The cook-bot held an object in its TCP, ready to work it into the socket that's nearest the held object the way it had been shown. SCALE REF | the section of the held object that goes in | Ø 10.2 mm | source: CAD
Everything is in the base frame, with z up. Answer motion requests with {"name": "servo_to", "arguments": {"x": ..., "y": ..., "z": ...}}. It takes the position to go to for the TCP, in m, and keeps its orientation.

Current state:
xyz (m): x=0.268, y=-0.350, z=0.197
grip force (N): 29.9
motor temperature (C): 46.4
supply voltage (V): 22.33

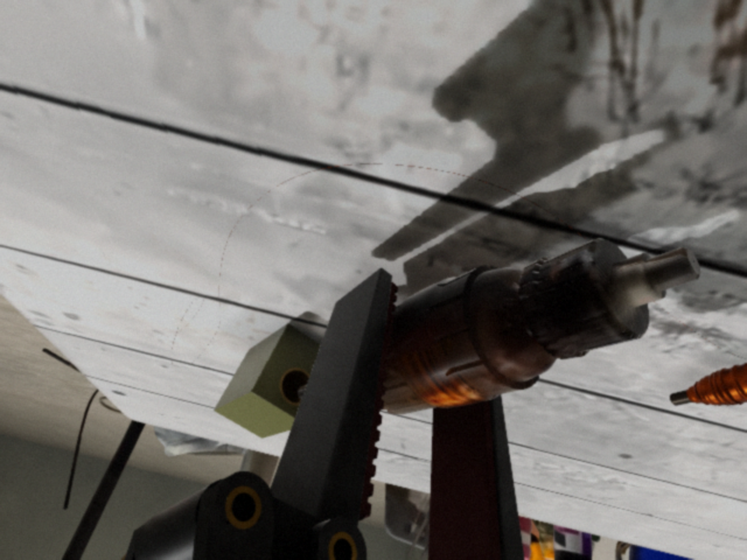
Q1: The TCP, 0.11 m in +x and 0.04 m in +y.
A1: {"name": "servo_to", "arguments": {"x": 0.378, "y": -0.310, "z": 0.197}}
